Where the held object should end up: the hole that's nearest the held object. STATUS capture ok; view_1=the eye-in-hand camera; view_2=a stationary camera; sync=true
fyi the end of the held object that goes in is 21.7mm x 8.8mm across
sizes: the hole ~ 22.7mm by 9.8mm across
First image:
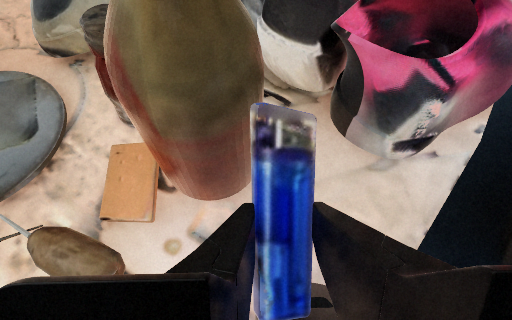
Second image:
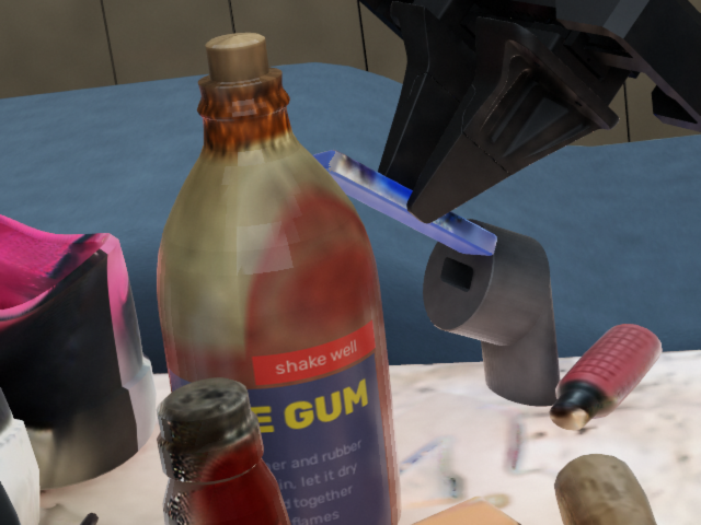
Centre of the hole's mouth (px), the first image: (305, 302)
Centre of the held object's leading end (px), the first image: (281, 315)
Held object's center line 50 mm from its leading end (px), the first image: (282, 192)
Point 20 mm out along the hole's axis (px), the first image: (305, 257)
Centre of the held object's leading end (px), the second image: (481, 245)
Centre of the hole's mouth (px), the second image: (456, 274)
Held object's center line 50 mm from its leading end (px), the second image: (383, 194)
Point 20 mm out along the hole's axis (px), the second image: (415, 262)
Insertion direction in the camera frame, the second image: [0.82, 0.23, 0.52]
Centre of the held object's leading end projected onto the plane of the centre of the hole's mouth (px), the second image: (485, 246)
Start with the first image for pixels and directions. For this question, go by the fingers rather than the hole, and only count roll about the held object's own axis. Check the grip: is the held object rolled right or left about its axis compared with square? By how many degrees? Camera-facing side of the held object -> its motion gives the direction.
Right, 11°
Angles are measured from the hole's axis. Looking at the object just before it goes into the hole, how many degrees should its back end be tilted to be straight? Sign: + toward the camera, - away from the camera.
-9°
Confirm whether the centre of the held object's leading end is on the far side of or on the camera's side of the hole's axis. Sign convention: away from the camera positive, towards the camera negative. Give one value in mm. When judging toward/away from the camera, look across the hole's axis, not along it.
-15.9
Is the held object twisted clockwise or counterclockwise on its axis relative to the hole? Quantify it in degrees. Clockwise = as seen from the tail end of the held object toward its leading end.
Counterclockwise, 11°
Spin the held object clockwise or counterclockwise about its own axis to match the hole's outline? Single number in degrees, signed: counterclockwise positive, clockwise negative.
-11
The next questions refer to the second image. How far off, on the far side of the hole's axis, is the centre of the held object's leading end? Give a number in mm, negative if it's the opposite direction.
-13.2
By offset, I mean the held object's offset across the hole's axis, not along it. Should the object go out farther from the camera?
Yes
